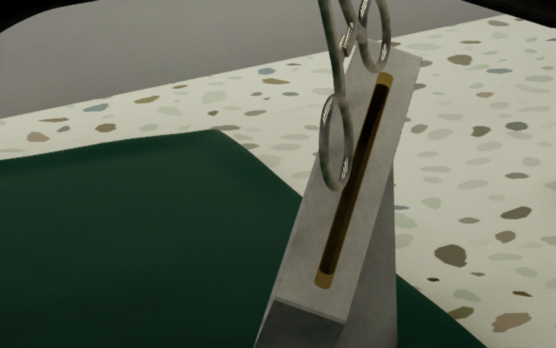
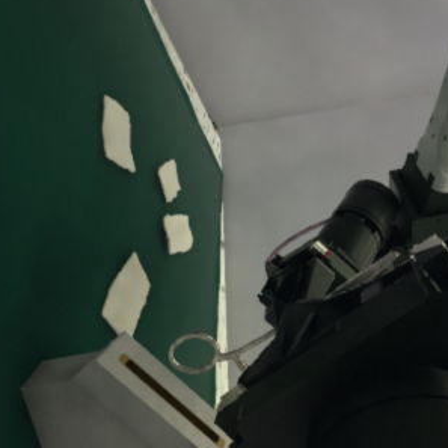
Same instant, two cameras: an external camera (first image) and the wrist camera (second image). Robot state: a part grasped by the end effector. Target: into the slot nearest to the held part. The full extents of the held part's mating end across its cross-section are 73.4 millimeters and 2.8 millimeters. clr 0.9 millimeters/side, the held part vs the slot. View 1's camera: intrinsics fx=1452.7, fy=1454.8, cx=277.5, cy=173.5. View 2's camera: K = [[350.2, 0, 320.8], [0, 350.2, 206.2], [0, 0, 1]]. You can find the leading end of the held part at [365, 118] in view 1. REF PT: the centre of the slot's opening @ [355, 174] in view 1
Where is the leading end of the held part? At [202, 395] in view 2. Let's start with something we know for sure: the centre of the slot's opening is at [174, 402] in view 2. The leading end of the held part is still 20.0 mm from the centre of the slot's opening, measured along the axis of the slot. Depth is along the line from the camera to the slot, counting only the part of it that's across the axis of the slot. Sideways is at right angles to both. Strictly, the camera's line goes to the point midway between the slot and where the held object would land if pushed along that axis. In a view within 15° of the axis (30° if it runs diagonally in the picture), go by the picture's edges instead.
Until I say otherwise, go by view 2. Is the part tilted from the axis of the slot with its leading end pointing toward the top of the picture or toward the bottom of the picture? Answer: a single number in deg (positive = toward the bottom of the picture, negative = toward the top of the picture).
10
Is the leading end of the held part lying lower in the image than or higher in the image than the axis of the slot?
lower
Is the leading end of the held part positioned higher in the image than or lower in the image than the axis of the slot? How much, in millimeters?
lower, 4 mm
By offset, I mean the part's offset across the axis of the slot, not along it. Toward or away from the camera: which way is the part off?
Away from the camera
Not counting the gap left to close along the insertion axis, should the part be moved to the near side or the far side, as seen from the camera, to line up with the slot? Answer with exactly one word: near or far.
near
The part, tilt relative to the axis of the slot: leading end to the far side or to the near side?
near side
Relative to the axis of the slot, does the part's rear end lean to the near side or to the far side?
far side
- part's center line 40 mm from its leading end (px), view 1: [338, 18]
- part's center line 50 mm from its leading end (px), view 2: [270, 345]
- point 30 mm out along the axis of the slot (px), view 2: [200, 389]
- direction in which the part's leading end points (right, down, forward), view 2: [-0.80, 0.60, 0.04]
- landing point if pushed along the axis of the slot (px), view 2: [185, 403]
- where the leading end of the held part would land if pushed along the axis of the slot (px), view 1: [350, 154]
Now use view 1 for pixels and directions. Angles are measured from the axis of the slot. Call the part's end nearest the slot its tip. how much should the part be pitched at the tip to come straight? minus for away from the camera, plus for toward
-3°
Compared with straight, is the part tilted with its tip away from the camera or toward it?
It's tilted with its tip toward the camera.
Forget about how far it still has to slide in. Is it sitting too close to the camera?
No
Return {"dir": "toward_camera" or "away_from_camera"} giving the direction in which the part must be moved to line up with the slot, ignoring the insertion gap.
{"dir": "toward_camera"}
